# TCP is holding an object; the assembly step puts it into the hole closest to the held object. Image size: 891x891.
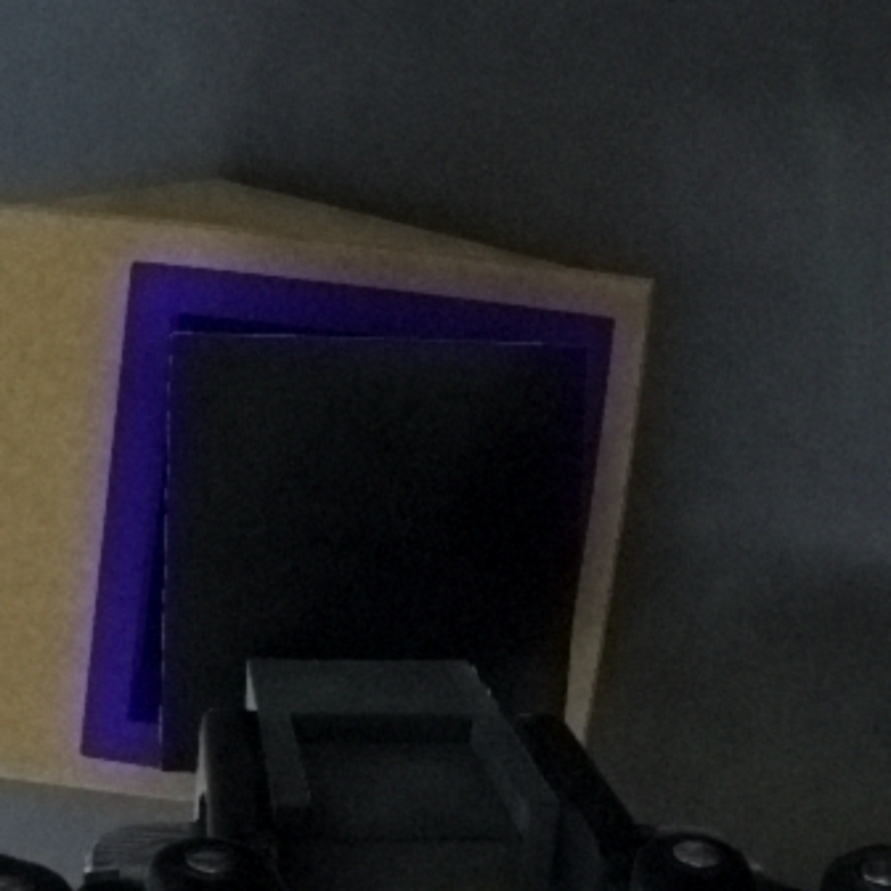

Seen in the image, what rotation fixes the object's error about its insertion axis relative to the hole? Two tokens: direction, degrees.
clockwise 5
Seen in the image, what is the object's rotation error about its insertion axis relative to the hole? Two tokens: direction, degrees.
anticlockwise 5
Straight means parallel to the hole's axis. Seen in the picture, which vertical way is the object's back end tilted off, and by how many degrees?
Down, 4°
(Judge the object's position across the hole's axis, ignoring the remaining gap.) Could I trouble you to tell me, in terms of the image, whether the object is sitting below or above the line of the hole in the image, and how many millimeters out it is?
Above, 1.3 mm
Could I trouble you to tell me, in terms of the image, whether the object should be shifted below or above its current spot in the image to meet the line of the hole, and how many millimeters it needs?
Below, 1.3 mm
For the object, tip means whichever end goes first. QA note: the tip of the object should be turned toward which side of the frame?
Right
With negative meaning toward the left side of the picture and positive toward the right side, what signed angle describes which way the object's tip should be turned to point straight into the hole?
+3°
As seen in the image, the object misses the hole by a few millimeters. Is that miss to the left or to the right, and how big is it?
To the right, 2.2 mm
